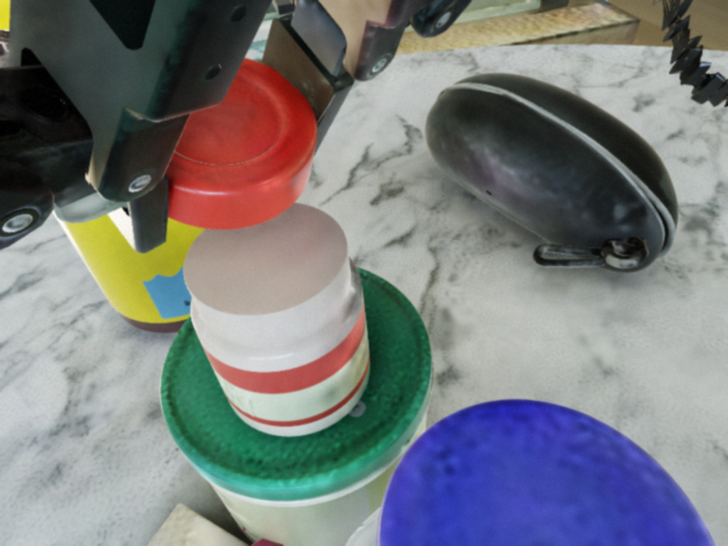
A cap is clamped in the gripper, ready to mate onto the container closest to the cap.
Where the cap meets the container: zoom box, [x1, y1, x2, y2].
[20, 50, 410, 440]
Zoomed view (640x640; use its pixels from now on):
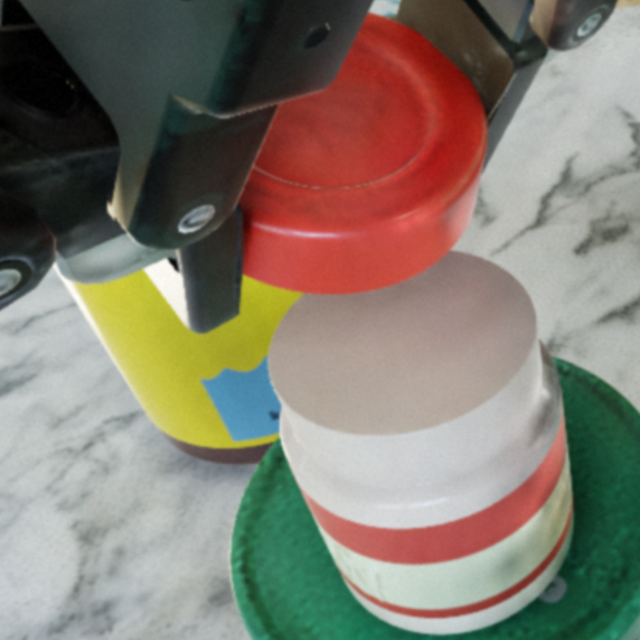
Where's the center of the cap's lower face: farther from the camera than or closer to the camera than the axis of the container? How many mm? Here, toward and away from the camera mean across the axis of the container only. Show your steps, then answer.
Leading end at [331, 174], container at [402, 331]
Gap along the axis ≈ 15.7 mm
Pushed straight on, it lands at [356, 257]
Its miss has a component of 82.9 px farther from the camera
Scale that way ≈ 4.06 px/mm
Offset = 82.9 / 4.06 = 20.4 mm
=> farther, 20.4 mm
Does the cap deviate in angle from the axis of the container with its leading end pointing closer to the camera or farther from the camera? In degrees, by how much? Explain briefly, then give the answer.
If it were straight, the cap would be seen about 60° from end-on
It's seen about 42° from end-on
Its top leans 60 - 42 = 18° closer to the camera, so its leading end points farther from the camera
=> farther, 18°
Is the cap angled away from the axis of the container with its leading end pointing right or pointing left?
left
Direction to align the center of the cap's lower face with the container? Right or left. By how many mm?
right, 3.7 mm
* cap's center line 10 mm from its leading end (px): [328, 124]
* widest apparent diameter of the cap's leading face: 304 px
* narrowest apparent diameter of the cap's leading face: 222 px
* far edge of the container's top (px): [379, 253]
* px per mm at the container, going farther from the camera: 4.5
